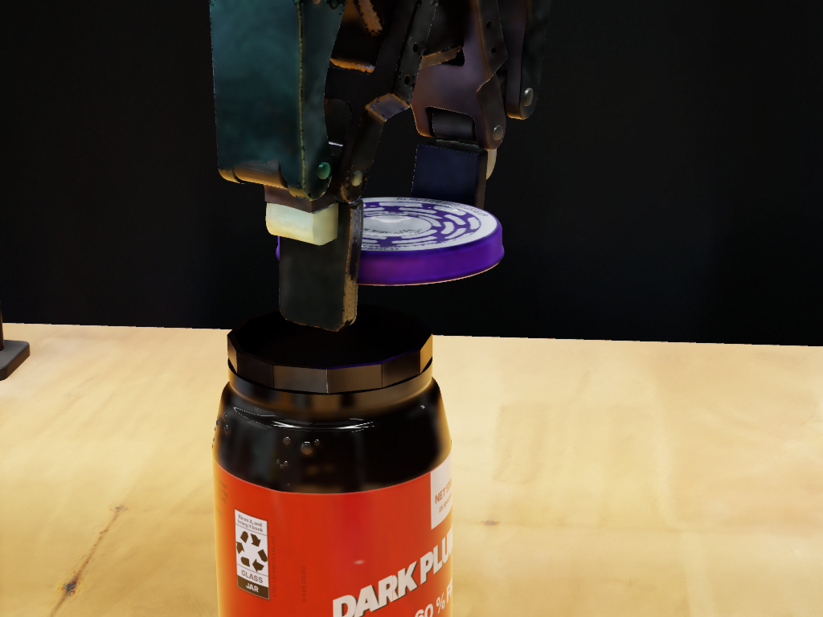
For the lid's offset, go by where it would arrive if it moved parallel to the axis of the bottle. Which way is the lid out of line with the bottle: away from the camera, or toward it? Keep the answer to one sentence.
It is out of line away from the camera.

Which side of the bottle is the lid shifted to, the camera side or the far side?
The far side, 8.9 mm.

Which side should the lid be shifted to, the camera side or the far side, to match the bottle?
The camera side, 8.9 mm.

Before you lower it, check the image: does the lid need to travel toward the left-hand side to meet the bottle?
Yes

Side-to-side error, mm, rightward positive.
17.6 mm

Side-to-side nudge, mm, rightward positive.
-17.6 mm
